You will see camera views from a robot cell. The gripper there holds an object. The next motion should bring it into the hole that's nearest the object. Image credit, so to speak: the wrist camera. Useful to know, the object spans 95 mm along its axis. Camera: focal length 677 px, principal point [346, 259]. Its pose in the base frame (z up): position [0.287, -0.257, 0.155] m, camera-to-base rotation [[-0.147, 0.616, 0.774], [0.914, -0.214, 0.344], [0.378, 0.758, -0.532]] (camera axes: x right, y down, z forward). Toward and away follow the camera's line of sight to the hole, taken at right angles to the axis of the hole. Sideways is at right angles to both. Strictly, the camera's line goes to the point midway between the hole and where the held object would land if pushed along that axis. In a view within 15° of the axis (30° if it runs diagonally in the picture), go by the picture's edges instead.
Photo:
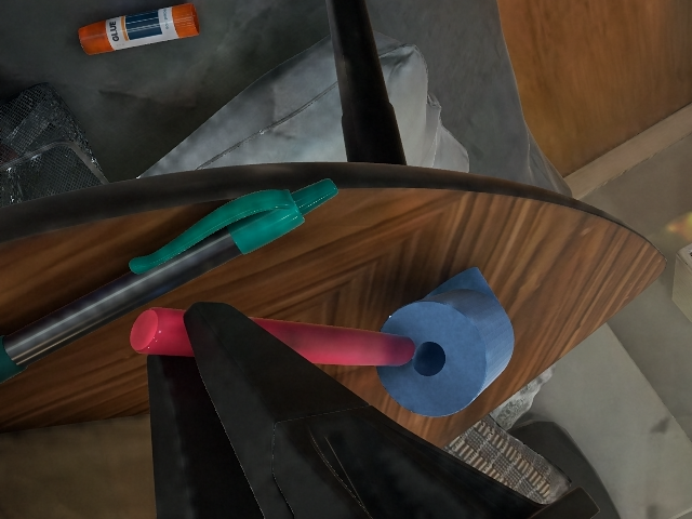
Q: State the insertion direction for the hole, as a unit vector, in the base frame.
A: [0.62, 0.69, -0.36]

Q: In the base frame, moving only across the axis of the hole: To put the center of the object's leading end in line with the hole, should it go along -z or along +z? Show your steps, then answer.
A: Move toward the bottom of the picture ≈ 5.5 mm, along [0.33, 0.19, 0.92]
Move to the far side ≈ -4.3 mm, along [0.71, -0.70, -0.11]
z: 5.5 × 0.92 + -4.3 × -0.11 = 5.5 mm
Answer: +z

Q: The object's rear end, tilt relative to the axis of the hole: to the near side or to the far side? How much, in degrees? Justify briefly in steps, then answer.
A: Leading end at [406, 350]
50 mm back along its center line: [297, 340]
If it were straight, that would be at [336, 384]
The difference has a component of 19.3 px to the far side
At about 3.74 px/mm, that's 19.3 / 3.74 = 5.2 mm
Its rear end leans asin(5.2 / 50) = 6° that way, so its leading end points to the near side
Answer: 6° to the far side

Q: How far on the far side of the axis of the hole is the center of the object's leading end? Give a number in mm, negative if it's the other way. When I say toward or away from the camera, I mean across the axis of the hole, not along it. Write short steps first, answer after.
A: Leading end at [406, 350], hole at [428, 359]
Gap along the axis ≈ 1.7 mm
Pushed straight in, it lands at [407, 349]
Its miss has a component of 13.5 px to the far side
Scale that way ≈ 3.12 px/mm
Offset = 13.5 / 3.12 = 4.3 mm
Answer: 4.3

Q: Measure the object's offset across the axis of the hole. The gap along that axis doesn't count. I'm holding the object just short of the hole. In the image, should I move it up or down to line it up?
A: down

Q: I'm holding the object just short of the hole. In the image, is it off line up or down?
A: up

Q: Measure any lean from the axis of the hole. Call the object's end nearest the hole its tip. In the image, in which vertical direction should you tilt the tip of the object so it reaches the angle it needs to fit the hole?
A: Up

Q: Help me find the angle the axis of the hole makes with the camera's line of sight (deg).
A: 20

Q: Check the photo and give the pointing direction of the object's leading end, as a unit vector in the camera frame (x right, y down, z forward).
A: [0.60, 0.15, 0.79]

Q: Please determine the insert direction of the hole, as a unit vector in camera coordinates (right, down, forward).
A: [0.40, -0.04, 0.91]
